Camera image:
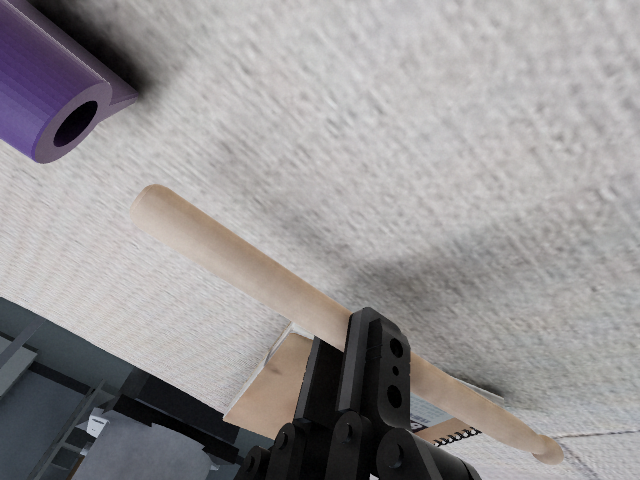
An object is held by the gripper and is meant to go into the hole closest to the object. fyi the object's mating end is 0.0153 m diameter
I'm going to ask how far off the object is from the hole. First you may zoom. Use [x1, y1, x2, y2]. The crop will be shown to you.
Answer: [0, 0, 350, 350]
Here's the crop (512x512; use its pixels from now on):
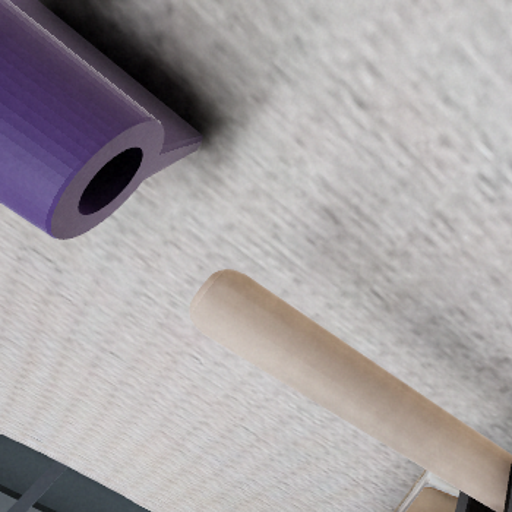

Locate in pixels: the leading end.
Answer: [202, 289]

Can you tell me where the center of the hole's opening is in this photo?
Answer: [111, 181]

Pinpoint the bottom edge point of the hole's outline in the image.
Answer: [80, 214]

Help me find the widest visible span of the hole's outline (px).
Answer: 88 px

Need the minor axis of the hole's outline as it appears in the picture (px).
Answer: 31 px

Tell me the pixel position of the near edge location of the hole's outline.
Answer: [99, 170]

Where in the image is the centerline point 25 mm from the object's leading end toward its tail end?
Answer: [308, 355]

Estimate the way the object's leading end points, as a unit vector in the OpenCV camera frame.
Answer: [-0.76, -0.55, -0.35]

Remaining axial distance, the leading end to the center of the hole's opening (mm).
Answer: 23.8 mm

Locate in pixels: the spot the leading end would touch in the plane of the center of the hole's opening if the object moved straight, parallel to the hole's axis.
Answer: [87, 208]

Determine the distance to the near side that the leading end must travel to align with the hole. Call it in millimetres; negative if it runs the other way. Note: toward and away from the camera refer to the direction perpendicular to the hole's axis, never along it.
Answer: +0.4

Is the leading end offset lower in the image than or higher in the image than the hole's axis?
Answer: lower

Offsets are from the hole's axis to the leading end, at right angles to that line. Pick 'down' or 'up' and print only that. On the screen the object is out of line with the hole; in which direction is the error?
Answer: down
